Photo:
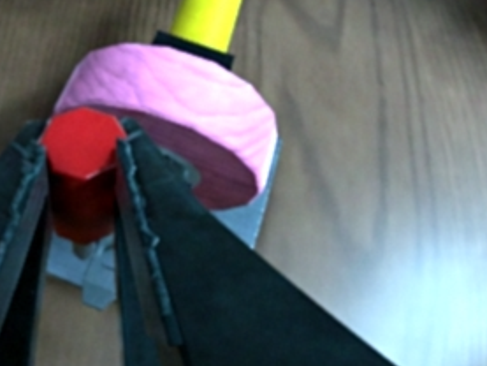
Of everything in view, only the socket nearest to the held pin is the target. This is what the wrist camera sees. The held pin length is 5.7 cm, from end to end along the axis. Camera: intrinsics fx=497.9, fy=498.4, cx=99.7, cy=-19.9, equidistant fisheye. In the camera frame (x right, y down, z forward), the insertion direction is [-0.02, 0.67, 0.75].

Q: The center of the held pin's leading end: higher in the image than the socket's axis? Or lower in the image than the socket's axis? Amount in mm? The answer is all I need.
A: 1.9 mm lower

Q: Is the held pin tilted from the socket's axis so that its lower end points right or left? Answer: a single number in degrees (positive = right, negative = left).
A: -0.5

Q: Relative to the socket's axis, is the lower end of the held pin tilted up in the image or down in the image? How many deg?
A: 10.8 deg down

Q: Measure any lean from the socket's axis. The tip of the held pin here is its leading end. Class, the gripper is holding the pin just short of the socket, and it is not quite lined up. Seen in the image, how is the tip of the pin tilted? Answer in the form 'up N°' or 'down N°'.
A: down 10.8°

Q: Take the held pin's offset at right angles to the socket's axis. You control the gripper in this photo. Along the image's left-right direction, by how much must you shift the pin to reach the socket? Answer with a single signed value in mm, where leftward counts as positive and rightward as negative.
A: -8.7 mm

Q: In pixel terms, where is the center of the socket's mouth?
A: (114, 255)

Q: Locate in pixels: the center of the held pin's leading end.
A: (82, 256)

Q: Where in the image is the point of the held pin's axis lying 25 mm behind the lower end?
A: (83, 218)

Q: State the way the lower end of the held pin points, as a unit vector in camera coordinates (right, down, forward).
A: [-0.03, 0.79, 0.61]

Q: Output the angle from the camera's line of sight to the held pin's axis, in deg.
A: 20.8

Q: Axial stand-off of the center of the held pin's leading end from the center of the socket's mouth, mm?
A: Can't tell exactly from nearly end-on: about 0 to 13 mm. A look from the side would settle it.

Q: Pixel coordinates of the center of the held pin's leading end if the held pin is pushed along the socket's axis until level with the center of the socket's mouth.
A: (83, 261)
